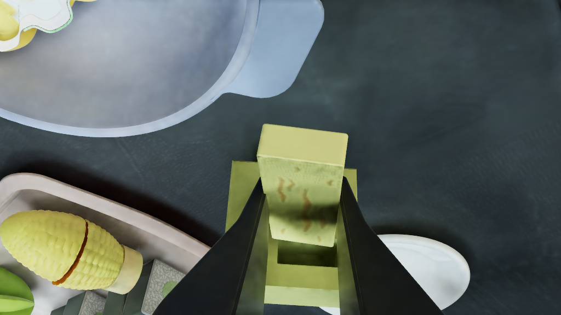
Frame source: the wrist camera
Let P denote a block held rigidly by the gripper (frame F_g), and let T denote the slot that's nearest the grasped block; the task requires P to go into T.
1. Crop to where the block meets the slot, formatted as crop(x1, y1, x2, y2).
crop(210, 85, 440, 315)
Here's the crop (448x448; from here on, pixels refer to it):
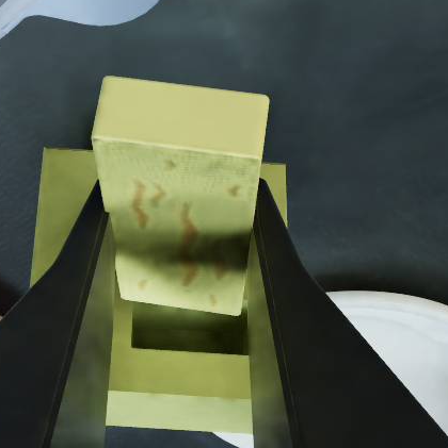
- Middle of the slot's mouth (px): [194, 323]
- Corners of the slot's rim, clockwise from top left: [133, 292], [257, 300], [257, 356], [130, 348]
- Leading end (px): [183, 283]
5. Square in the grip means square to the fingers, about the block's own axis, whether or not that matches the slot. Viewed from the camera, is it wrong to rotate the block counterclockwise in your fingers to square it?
No
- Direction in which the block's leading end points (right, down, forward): [0.04, 0.45, 0.89]
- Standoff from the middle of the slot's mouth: 9.1 mm
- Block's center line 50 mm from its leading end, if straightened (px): [214, 168]
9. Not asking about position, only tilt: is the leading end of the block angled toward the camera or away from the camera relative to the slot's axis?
Away
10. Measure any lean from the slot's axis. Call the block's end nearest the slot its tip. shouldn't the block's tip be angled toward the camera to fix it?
yes
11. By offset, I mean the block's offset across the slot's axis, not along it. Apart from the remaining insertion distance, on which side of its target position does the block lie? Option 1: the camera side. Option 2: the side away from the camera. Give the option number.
2
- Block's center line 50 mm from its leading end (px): [181, 186]
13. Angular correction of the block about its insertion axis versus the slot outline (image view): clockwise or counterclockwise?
counterclockwise
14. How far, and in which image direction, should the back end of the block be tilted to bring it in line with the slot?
5.0° to the right
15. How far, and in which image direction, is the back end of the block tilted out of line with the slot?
5.0° to the left
